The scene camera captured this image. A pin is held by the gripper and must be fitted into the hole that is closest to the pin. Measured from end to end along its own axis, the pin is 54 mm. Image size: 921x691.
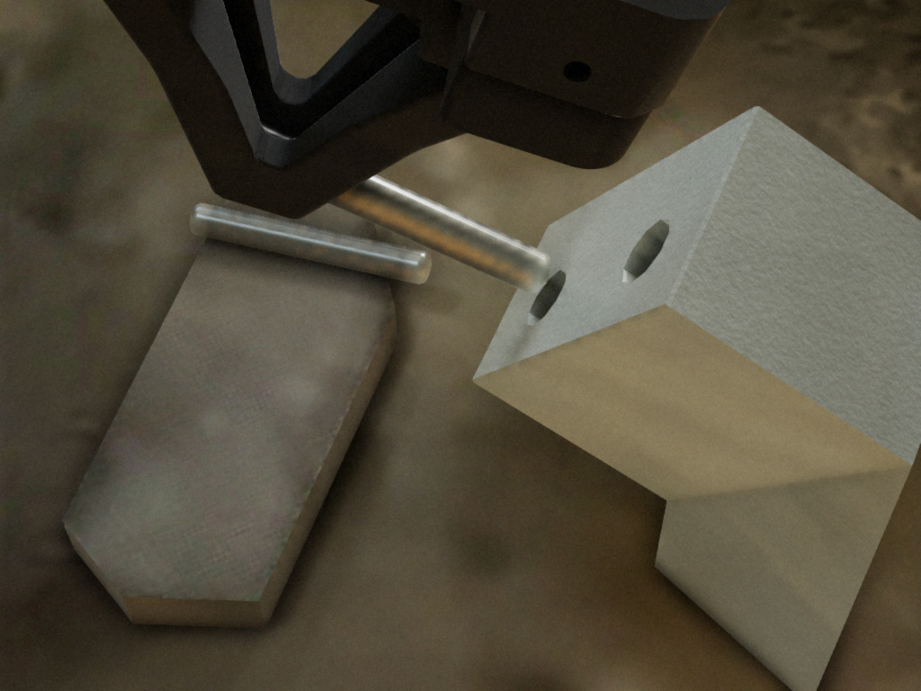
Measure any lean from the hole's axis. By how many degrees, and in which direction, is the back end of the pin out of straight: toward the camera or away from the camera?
6°, toward the camera
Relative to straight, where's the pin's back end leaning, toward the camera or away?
It's leaning toward the camera.
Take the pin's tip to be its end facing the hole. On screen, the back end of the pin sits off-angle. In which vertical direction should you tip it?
Up
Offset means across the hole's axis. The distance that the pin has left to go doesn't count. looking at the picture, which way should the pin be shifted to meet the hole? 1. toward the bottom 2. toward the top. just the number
1
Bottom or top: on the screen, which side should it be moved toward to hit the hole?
bottom
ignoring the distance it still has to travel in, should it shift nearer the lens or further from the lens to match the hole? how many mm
nearer the lens, 2 mm
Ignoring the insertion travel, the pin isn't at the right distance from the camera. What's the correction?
Bring it closer to the camera.
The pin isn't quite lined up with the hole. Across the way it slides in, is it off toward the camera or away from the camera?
away
